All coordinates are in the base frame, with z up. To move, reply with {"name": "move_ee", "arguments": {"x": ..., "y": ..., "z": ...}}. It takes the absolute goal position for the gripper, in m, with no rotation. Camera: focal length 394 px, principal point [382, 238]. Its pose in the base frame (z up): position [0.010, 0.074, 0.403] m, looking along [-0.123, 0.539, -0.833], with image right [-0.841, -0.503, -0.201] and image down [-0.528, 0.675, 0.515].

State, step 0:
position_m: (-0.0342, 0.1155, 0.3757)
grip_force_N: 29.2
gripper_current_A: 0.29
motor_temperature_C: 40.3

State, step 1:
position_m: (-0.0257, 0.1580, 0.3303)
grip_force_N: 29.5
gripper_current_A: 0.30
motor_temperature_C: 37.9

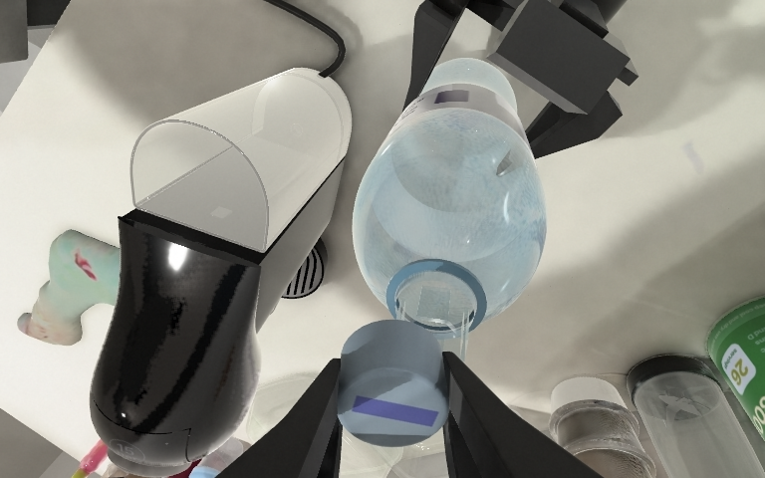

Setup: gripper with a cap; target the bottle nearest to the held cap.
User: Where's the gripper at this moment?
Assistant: (-0.0257, 0.1580, 0.3303)
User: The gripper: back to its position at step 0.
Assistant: {"name": "move_ee", "arguments": {"x": -0.0342, "y": 0.1155, "z": 0.3757}}
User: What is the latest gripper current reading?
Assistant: 0.30 A
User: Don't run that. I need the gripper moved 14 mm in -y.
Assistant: {"name": "move_ee", "arguments": {"x": -0.0257, "y": 0.1440, "z": 0.3303}}
